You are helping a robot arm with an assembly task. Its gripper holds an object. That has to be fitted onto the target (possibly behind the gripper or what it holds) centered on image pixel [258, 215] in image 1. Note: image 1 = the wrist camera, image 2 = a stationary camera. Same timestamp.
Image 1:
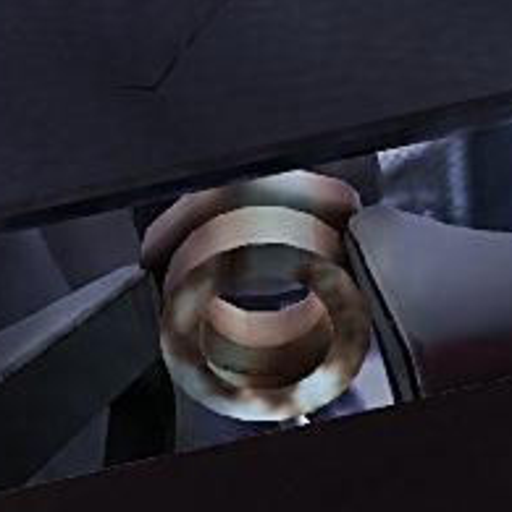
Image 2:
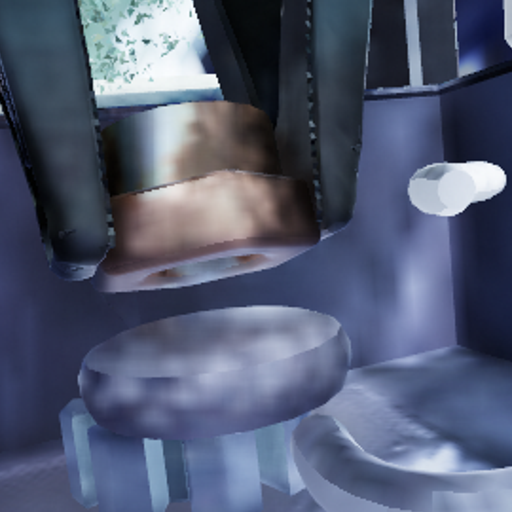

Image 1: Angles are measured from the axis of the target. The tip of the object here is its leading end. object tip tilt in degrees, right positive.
2.2

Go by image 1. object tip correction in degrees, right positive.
-2.2

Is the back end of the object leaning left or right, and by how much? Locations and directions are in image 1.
Left, 2.2°

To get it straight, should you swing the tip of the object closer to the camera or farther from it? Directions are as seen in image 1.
closer
